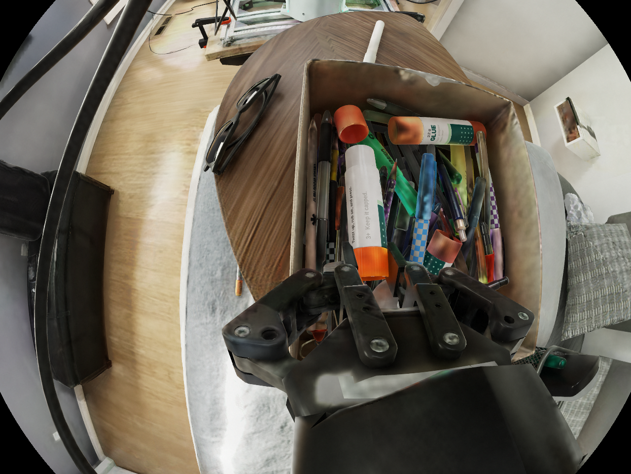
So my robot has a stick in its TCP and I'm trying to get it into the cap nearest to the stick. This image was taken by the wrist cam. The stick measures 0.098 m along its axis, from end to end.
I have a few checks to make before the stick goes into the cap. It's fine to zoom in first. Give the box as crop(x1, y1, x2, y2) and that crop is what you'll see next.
crop(290, 90, 450, 250)
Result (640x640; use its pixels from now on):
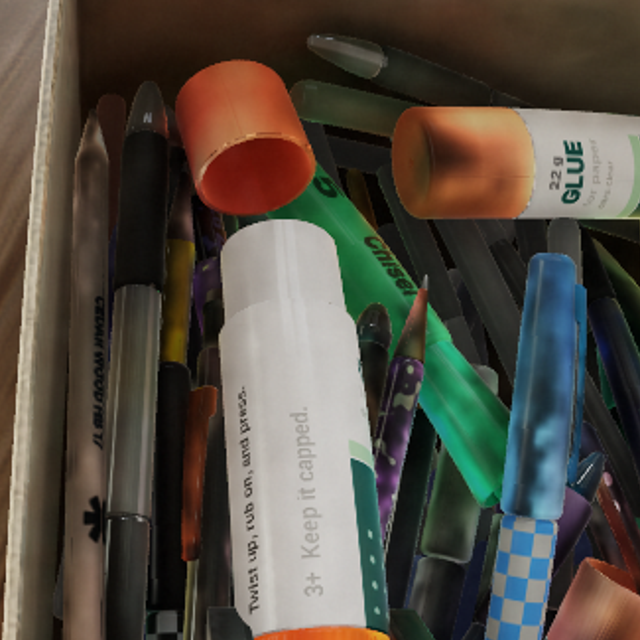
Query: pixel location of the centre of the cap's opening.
x=256, y=176
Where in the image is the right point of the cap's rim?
x=310, y=160
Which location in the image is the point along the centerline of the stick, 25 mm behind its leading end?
x=290, y=361
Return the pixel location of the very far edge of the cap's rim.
x=267, y=210
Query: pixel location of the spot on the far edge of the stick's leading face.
x=288, y=286
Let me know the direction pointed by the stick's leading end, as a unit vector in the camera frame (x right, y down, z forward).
[-0.01, -0.96, 0.29]
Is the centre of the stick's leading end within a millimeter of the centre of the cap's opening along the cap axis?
No
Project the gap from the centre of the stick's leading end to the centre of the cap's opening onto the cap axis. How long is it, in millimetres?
21.6 mm
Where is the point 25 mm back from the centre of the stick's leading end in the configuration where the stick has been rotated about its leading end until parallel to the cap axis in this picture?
x=310, y=357
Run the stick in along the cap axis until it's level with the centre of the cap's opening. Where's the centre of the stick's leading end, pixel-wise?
x=252, y=177
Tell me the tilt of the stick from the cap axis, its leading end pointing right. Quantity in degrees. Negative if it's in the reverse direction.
9
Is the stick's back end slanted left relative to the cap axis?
Yes
